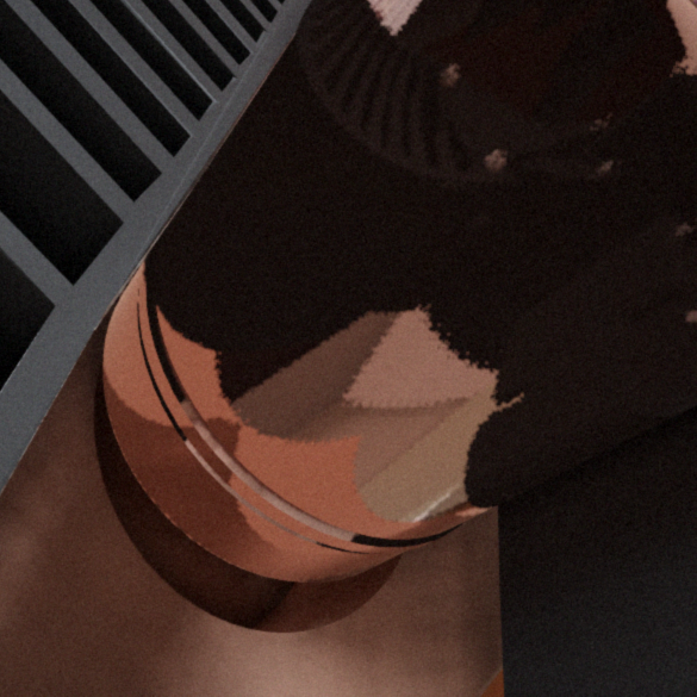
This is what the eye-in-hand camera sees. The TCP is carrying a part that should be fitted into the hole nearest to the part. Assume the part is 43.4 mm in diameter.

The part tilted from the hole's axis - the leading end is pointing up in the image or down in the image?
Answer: down
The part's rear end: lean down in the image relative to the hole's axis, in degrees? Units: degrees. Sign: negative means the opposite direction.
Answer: -7
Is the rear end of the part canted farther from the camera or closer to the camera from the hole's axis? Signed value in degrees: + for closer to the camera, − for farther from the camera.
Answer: -4
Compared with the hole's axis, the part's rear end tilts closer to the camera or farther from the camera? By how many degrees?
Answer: farther, 4°
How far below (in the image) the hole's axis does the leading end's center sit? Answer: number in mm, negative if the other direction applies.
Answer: -3.0
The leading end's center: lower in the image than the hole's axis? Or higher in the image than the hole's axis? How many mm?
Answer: higher, 3.0 mm
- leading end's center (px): (277, 399)
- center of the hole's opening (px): (278, 427)
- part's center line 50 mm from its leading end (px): (637, 72)
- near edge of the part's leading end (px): (130, 480)
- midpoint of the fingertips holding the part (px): (437, 156)
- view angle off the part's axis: 43°
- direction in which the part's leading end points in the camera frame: [-0.54, 0.54, 0.64]
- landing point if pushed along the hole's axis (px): (265, 406)
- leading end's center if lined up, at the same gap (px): (291, 420)
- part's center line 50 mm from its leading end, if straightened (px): (681, 147)
